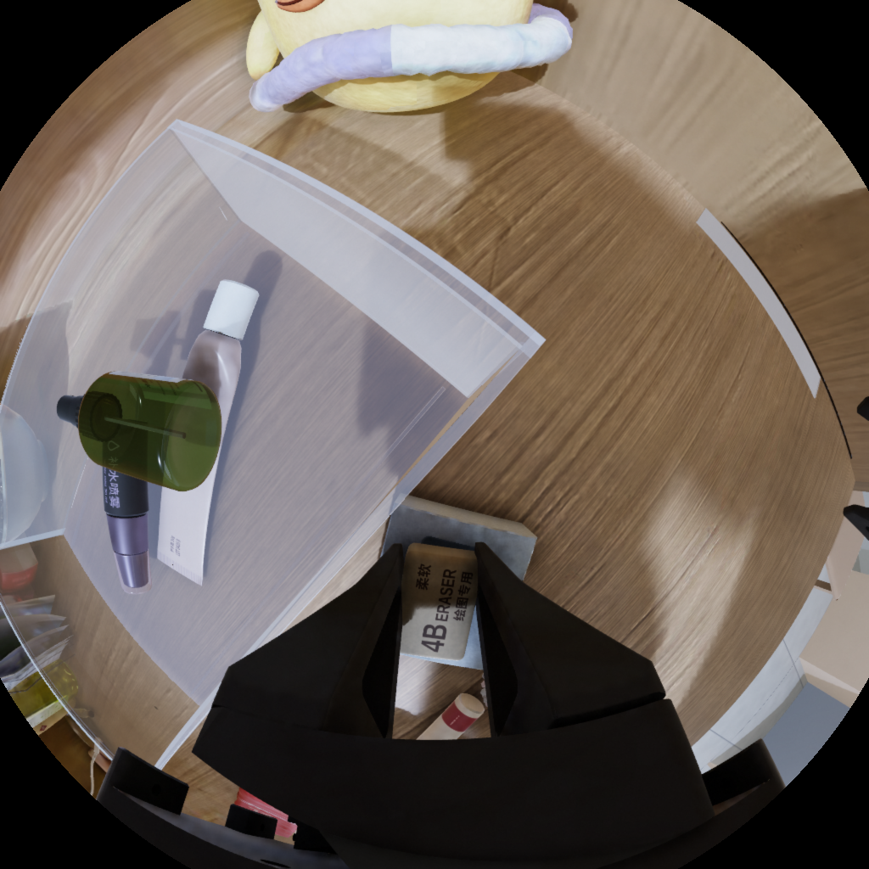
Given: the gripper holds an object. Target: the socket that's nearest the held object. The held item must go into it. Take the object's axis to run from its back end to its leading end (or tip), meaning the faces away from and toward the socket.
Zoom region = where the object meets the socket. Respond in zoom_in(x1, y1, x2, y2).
zoom_in(380, 490, 560, 670)
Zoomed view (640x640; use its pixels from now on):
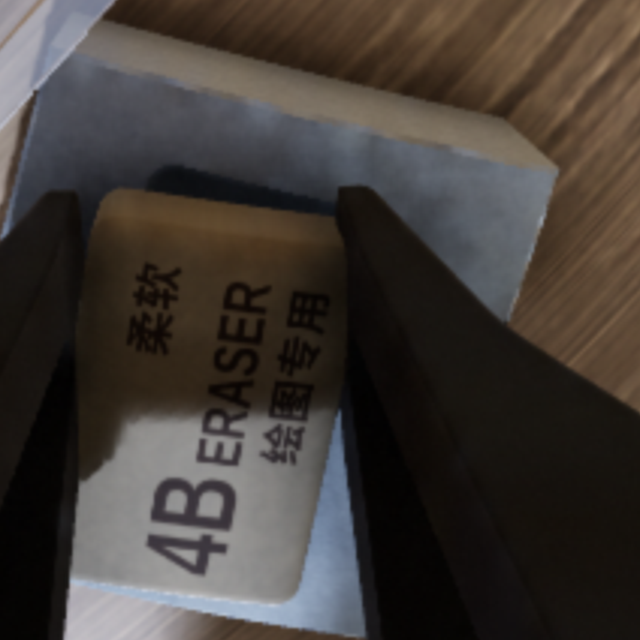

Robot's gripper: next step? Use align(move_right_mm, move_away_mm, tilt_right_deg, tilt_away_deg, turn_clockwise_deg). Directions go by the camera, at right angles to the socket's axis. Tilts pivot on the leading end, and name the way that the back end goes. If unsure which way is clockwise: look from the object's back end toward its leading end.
align(2.8, 0.0, 1, 3, 6)

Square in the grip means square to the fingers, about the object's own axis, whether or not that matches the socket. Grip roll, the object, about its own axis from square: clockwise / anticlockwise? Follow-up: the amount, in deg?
10° clockwise

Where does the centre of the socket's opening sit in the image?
(227, 363)

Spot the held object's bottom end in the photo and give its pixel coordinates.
(199, 375)

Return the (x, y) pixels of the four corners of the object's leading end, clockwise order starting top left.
(105, 180), (352, 215), (287, 546), (56, 515)

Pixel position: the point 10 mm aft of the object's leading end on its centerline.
(199, 415)

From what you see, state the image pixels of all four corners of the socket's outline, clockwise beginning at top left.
(154, 159), (403, 218), (293, 539), (61, 489)

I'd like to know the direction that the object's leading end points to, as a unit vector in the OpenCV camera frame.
[0.01, 0.07, 1.00]

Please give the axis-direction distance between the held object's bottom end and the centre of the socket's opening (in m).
0.0027

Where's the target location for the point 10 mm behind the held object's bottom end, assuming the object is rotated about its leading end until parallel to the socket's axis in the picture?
(200, 419)

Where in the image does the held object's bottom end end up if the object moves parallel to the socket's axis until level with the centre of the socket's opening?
(199, 365)
